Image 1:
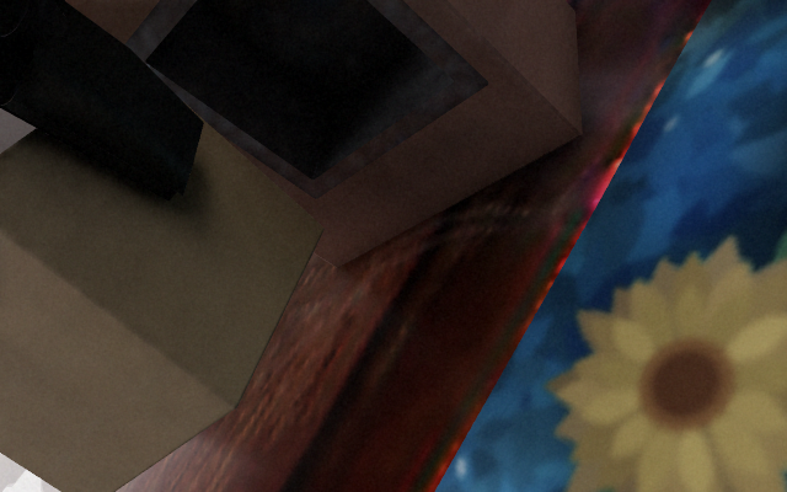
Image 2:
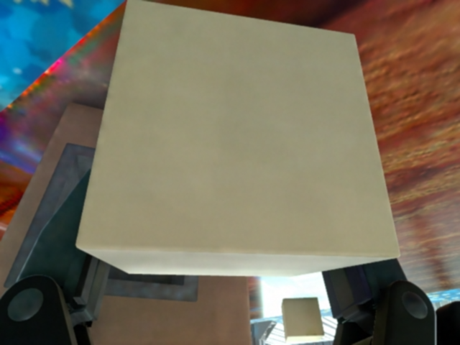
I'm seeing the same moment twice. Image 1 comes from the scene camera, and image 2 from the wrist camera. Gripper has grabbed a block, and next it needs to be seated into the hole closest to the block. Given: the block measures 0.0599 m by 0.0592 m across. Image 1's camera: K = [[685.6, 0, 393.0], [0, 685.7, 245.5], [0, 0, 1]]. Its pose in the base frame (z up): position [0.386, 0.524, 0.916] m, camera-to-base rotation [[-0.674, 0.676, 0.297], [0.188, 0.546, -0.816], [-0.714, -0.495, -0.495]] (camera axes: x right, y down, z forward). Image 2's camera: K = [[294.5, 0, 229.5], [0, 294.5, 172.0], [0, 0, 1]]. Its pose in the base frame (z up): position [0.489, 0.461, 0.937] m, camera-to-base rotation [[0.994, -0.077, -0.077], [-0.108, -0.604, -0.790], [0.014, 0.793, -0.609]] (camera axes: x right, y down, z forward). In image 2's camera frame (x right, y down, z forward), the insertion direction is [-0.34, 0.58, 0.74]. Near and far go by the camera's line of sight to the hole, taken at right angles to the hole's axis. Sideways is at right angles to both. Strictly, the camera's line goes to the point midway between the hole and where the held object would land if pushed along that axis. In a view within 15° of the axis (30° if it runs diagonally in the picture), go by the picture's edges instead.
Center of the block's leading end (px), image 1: [171, 214]
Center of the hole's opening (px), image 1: [296, 71]
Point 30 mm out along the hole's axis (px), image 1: [270, 149]
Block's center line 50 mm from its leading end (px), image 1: [62, 343]
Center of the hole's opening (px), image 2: [126, 215]
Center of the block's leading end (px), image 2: [215, 197]
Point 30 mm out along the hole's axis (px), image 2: [132, 180]
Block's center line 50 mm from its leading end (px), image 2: [240, 136]
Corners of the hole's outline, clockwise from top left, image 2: [76, 154], [192, 177], [184, 285], [29, 271]
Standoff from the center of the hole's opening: 38.0 mm
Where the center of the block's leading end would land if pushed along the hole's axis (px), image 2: [192, 236]
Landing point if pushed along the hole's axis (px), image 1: [212, 116]
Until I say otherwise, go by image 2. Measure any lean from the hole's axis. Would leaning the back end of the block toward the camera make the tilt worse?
Yes
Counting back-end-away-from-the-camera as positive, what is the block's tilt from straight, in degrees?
-16 degrees
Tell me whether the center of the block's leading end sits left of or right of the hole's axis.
Right
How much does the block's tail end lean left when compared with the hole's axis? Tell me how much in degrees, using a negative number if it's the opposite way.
7
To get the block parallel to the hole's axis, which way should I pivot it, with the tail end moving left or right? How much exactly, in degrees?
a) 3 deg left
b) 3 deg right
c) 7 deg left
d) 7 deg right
d
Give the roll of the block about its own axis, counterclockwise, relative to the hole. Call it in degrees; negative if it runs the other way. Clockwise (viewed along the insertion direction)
2
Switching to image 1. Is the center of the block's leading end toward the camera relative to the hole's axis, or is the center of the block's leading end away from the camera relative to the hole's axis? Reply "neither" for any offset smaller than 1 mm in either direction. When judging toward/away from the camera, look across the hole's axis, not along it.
Away
